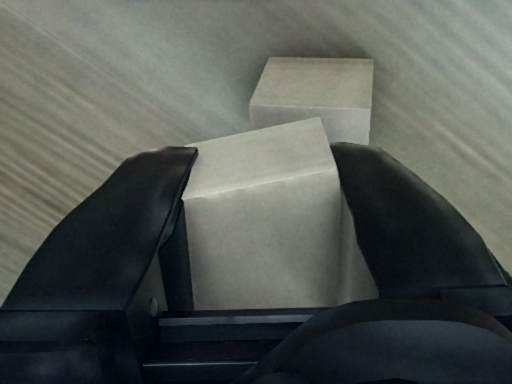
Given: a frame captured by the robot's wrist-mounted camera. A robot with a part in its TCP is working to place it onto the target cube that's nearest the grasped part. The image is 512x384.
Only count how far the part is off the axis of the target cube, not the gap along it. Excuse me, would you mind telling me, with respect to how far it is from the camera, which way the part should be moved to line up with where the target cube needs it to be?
Farther from the camera
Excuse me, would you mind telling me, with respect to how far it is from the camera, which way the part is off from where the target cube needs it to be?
Too near the camera
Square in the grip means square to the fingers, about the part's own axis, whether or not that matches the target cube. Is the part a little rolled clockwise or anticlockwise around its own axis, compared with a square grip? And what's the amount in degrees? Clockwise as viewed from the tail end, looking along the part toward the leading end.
Anticlockwise, 10°
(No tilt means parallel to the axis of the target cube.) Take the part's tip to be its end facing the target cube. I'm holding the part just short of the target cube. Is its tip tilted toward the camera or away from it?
Away from the camera.
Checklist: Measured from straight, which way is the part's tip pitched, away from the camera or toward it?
The tip is pitched 15° away from the camera.
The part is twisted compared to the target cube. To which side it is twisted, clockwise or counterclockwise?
Counterclockwise
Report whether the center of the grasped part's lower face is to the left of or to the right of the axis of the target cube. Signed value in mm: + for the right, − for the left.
-8
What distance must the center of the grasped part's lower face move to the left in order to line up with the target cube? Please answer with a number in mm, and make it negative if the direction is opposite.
-8
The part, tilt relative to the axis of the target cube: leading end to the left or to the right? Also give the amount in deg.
Left, 8°
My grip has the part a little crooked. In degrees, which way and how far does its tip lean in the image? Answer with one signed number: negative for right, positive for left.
8°
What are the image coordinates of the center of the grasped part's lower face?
(265, 192)
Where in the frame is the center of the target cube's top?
(308, 158)
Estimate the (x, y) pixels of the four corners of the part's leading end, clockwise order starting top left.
(183, 144), (319, 115), (341, 236), (218, 259)
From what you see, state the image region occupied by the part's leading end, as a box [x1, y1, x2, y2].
[183, 115, 341, 259]
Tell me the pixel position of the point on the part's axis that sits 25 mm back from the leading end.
(265, 252)
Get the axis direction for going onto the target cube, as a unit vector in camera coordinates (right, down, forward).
[0.20, -0.61, 0.77]
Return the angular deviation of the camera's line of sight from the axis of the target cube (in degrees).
34°
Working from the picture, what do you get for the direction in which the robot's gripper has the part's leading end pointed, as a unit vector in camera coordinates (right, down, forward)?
[0.02, -0.41, 0.91]
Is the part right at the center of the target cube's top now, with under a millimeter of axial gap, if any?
No
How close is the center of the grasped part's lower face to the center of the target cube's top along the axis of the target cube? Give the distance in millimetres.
20 mm
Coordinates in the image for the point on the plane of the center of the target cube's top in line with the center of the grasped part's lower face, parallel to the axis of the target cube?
(280, 143)
